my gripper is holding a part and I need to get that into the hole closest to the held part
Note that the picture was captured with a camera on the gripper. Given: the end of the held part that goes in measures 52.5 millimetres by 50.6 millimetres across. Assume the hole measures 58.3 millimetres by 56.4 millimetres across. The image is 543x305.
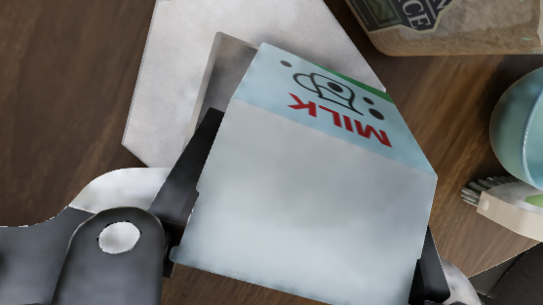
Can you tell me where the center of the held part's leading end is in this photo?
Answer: x=303, y=122

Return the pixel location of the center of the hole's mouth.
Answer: x=262, y=115

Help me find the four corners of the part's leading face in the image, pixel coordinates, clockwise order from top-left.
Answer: x=262, y=40, x=388, y=92, x=333, y=184, x=226, y=149

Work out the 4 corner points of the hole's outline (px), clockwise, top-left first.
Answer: x=216, y=30, x=340, y=77, x=300, y=185, x=180, y=153

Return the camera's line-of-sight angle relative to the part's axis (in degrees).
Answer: 27 degrees

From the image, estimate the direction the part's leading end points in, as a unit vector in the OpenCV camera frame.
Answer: [0.01, -0.51, 0.86]

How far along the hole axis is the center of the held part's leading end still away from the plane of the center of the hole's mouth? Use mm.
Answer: Hard to tell from nearly end-on: probably 7 to 22 mm. A side view would settle it.

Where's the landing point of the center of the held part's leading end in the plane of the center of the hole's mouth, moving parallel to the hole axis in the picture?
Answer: x=296, y=115

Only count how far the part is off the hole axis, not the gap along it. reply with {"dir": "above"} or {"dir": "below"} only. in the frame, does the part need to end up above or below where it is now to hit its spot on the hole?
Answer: {"dir": "above"}

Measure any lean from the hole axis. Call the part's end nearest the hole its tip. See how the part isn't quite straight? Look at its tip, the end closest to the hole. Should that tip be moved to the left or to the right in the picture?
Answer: Left

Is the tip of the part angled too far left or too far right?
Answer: Too far right

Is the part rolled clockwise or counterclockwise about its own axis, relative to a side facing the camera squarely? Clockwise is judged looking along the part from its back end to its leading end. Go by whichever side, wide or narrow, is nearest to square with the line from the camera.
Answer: Clockwise

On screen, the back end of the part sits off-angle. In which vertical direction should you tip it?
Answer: Up

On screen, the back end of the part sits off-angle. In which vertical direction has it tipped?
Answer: Down
